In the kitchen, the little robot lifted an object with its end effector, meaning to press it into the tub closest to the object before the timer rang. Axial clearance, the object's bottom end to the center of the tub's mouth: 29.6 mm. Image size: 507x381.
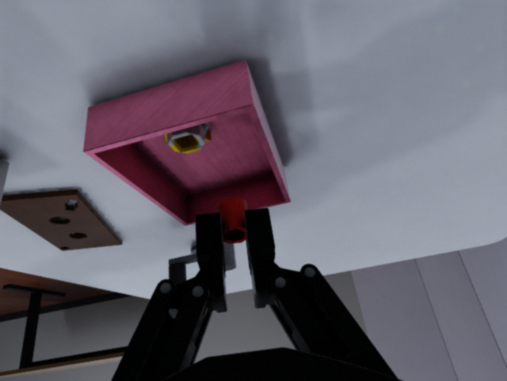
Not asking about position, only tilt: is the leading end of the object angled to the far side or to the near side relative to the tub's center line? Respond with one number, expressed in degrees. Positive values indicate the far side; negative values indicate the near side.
+14
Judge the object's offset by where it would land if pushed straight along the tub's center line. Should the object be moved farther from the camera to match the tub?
Yes
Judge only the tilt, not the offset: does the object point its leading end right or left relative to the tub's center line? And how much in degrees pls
1° right
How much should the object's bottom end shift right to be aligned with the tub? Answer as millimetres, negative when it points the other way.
-13.1
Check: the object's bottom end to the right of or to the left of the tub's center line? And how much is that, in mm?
13.1 mm right
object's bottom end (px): (240, 210)
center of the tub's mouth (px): (209, 182)
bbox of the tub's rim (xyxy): [92, 110, 286, 223]
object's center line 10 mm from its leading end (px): (242, 229)
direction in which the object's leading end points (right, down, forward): [-0.12, -0.75, 0.65]
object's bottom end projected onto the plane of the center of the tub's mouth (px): (232, 151)
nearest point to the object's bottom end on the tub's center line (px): (213, 235)
